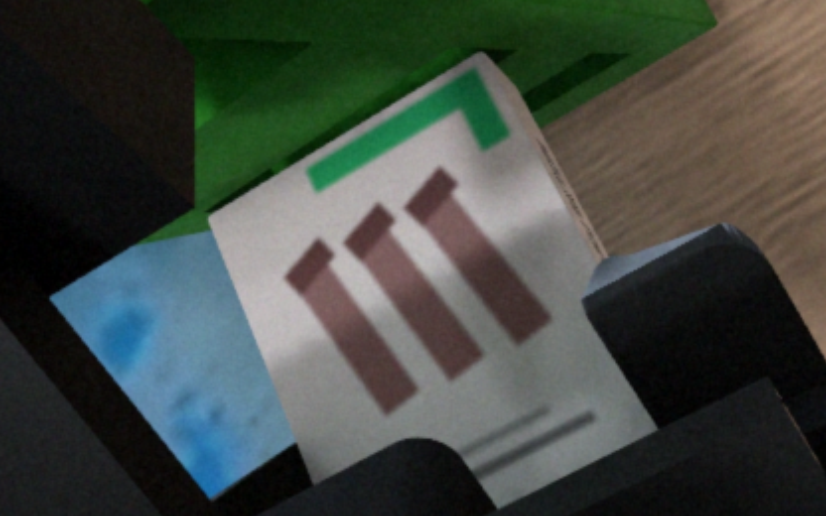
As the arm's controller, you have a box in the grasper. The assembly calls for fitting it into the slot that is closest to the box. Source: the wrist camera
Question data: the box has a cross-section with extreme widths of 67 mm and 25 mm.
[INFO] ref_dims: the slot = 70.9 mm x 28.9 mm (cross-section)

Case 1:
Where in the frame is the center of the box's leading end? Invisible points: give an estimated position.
(363, 148)

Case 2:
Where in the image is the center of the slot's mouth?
(356, 133)

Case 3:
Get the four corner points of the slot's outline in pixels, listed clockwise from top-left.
(202, 213), (451, 47), (518, 49), (285, 198)

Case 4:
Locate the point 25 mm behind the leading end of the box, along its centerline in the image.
(411, 251)

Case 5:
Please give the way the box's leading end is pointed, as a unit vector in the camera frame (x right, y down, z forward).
[-0.42, -0.85, 0.33]

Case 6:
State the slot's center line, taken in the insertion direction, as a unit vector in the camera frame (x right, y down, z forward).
[-0.43, -0.89, 0.16]

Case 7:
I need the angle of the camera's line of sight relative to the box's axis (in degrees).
68

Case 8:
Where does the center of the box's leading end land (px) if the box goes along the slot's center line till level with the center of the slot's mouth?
(355, 133)

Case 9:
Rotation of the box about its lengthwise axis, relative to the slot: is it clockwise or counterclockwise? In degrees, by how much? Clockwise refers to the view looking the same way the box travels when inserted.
17 degrees clockwise

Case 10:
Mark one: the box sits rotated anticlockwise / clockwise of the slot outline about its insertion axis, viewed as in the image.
clockwise

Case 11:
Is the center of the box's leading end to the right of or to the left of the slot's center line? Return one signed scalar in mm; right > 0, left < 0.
-0.2

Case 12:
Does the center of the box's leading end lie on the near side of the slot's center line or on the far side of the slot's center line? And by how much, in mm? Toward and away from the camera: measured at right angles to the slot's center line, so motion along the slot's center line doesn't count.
0.4 mm to the near side

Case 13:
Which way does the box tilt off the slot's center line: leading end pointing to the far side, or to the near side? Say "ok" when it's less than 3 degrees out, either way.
Far side

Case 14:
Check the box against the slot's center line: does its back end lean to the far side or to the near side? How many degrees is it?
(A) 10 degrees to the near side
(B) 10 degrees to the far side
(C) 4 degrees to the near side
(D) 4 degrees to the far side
A
